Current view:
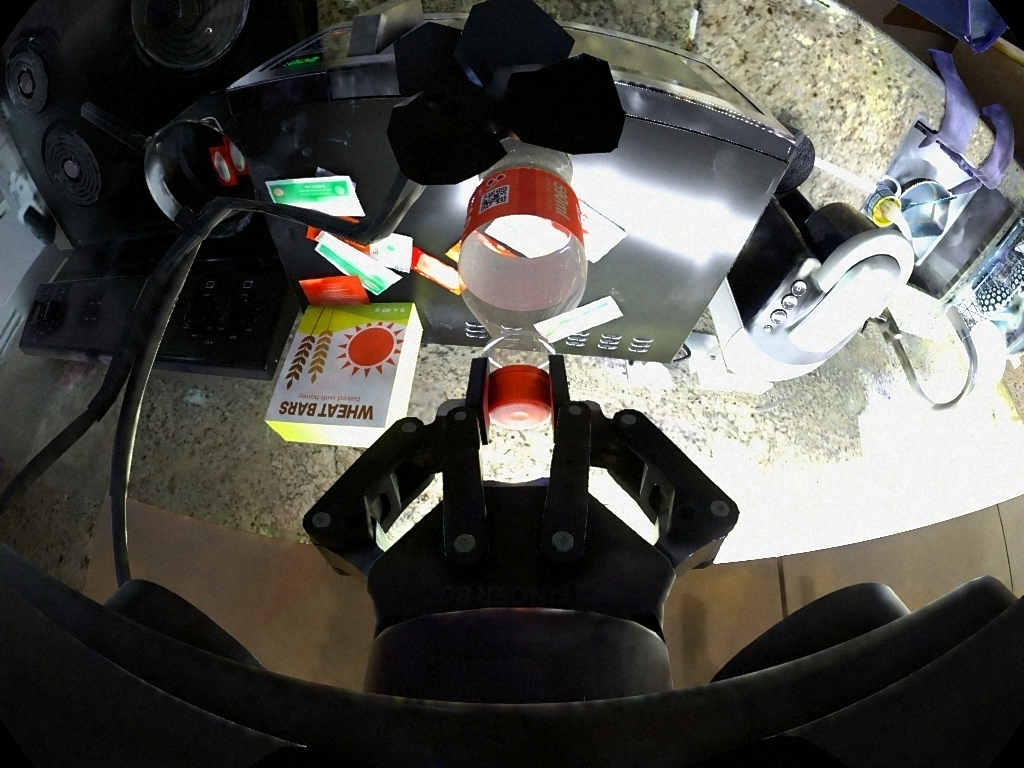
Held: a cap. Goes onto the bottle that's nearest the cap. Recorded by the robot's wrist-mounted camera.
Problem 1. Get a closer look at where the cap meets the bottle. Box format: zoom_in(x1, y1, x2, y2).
zoom_in(440, 280, 580, 420)
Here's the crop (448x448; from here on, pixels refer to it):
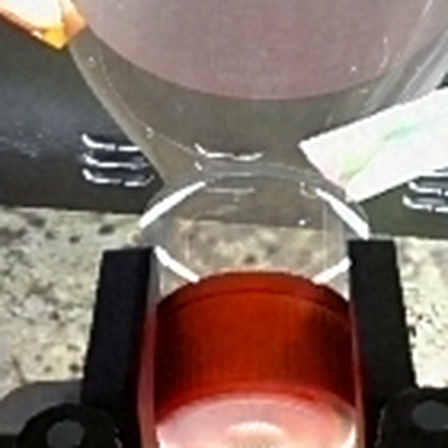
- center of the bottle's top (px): (254, 243)
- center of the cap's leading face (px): (254, 328)
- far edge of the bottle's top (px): (253, 306)
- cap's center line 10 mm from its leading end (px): (254, 391)
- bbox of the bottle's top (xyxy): [140, 171, 369, 305]
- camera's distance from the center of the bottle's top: 19.4 cm
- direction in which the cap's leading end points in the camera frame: [0.01, -0.85, 0.52]
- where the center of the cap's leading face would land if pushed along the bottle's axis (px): (256, 255)
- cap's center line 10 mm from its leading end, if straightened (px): (252, 390)
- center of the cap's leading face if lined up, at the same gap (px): (252, 317)
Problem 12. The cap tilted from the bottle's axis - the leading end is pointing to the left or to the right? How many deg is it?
left, 1°
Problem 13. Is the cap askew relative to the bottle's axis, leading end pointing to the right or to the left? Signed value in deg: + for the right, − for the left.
-1
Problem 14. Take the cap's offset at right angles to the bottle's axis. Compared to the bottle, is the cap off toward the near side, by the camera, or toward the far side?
Toward the far side, 3.0 mm.
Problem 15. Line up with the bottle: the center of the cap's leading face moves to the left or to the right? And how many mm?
left, 0.3 mm
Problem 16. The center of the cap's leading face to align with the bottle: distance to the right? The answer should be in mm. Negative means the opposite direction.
-0.3
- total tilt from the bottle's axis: 1°
